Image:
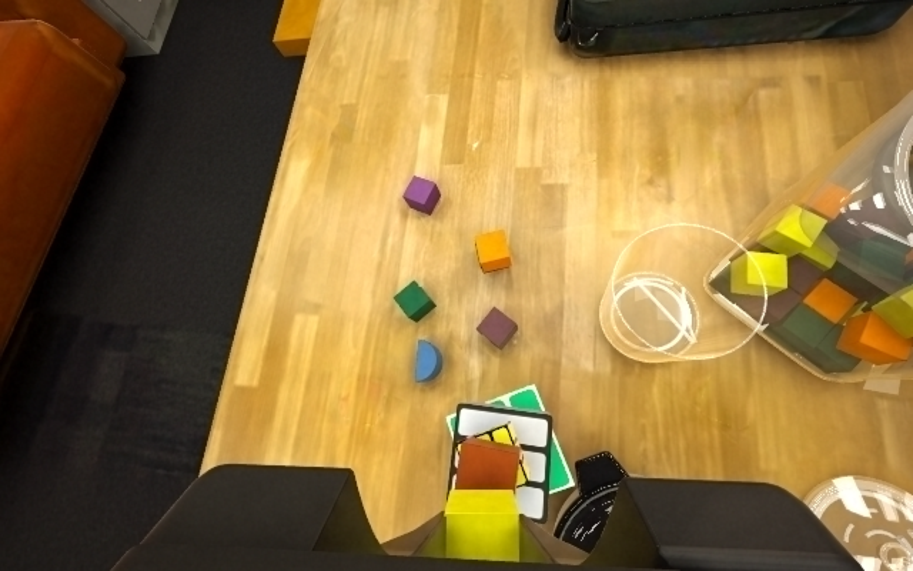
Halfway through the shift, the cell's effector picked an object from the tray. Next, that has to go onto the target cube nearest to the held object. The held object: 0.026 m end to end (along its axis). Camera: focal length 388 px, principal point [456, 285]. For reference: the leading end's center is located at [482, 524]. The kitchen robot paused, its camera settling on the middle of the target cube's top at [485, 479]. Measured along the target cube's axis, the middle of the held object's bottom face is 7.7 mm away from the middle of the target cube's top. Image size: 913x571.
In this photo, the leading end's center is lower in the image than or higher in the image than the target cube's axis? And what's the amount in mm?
lower, 15 mm

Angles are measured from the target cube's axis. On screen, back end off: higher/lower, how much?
Lower, 5°

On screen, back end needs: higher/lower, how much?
Higher, 5°

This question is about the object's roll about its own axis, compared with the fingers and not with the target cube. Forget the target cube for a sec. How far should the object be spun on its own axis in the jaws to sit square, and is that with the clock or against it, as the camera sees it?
2 degrees with the clock

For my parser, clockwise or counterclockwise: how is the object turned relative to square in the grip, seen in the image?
counterclockwise

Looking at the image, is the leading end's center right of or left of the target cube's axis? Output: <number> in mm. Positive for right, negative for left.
0

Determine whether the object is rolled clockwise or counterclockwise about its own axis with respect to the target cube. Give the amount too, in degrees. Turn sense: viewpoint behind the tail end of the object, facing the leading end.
counterclockwise, 10°

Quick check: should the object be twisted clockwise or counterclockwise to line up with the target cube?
clockwise
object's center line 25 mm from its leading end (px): [482, 554]
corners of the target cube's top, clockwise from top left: [460, 441], [519, 453], [511, 520], [451, 505]
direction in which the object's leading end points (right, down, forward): [0.06, 0.19, 0.98]
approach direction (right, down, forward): [0.20, 0.27, 0.94]
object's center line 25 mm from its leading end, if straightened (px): [472, 547]
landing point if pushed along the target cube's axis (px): [484, 518]
